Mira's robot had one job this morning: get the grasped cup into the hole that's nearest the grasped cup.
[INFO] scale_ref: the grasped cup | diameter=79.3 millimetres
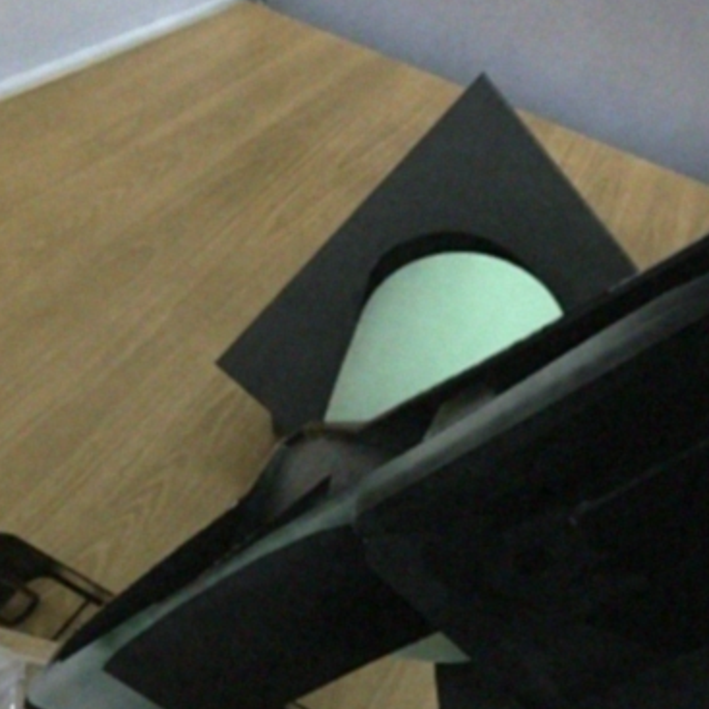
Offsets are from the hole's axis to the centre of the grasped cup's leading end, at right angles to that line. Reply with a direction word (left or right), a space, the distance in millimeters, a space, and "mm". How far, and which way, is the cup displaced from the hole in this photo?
right 6 mm
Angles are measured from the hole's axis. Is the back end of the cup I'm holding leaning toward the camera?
No.
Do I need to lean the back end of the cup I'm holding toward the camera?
Yes.
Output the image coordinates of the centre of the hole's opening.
(447, 337)
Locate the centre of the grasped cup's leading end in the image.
(460, 353)
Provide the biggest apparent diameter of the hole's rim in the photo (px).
204 px
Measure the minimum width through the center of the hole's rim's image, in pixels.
193 px
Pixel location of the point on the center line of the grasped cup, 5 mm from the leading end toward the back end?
(459, 360)
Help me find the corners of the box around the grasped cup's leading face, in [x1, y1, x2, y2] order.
[359, 252, 568, 434]
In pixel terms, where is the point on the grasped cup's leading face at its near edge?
(482, 253)
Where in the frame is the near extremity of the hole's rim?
(467, 232)
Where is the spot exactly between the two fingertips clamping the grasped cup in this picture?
(405, 504)
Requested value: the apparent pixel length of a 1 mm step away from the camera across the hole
2.4
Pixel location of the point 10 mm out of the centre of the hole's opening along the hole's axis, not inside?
(444, 346)
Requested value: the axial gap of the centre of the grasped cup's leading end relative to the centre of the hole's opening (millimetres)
15 mm
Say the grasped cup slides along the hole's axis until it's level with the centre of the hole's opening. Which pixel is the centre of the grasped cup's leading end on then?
(463, 339)
